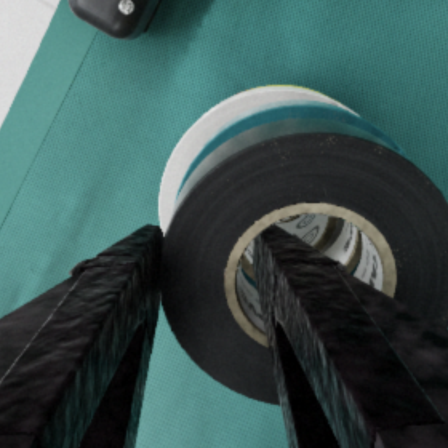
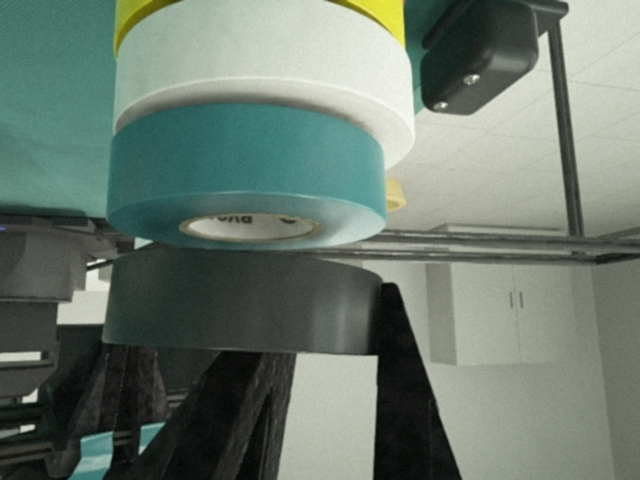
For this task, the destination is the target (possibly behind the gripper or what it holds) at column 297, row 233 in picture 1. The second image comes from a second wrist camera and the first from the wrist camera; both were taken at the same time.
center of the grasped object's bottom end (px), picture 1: [298, 248]
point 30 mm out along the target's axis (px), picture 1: [307, 277]
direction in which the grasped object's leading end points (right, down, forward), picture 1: [0.05, -0.30, 0.95]
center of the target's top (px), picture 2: [252, 230]
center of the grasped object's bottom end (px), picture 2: [253, 274]
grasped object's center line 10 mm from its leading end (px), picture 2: [250, 313]
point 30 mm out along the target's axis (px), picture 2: [250, 346]
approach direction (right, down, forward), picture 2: [-0.01, -0.98, 0.18]
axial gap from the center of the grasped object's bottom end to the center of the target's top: 11.6 mm
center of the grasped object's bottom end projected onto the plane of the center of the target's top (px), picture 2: [253, 230]
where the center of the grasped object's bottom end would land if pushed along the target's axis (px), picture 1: [295, 233]
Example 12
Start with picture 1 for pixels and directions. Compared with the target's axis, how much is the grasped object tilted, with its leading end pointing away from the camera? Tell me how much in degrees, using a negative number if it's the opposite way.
-4
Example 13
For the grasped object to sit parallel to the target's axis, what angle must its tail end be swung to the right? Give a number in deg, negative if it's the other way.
-2
